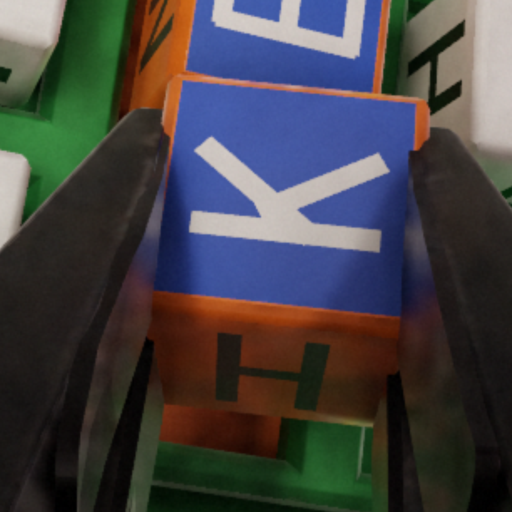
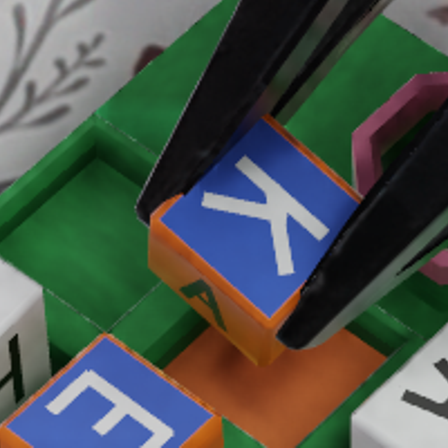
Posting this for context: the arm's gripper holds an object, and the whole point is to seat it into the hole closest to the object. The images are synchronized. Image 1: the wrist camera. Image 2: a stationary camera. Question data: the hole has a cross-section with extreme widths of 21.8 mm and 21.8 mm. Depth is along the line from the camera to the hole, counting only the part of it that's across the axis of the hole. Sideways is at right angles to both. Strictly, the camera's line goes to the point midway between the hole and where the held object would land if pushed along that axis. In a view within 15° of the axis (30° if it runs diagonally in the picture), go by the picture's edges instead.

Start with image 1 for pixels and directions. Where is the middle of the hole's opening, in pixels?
(200, 330)
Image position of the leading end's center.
(274, 308)
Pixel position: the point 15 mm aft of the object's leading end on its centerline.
(284, 225)
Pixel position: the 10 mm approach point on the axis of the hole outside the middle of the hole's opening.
(229, 316)
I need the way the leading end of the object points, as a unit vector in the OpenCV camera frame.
[0.00, 0.48, 0.88]
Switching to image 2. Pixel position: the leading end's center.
(257, 260)
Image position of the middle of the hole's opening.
(273, 348)
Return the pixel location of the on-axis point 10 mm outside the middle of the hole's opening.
(271, 300)
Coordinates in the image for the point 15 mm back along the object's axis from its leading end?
(262, 227)
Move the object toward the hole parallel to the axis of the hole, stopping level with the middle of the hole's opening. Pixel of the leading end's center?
(260, 340)
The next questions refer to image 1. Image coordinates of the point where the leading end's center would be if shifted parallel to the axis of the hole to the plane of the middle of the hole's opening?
(220, 332)
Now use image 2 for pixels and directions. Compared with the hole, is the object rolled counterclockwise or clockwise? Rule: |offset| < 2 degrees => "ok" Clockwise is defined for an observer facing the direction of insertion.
ok
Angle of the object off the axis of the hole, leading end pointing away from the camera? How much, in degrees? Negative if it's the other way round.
+22
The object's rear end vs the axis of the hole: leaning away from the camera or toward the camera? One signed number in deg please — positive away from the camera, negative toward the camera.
-22
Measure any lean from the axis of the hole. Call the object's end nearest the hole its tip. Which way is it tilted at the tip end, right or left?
left
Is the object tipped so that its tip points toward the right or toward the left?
Its tip points toward the left.
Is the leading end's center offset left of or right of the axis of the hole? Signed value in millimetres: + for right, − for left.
-1.6
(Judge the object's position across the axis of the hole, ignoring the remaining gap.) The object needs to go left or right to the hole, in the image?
Right
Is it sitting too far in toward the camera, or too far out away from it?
Too far out away from it
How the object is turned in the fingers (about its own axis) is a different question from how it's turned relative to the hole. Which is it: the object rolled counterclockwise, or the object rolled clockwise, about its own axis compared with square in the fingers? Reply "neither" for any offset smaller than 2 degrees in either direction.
neither
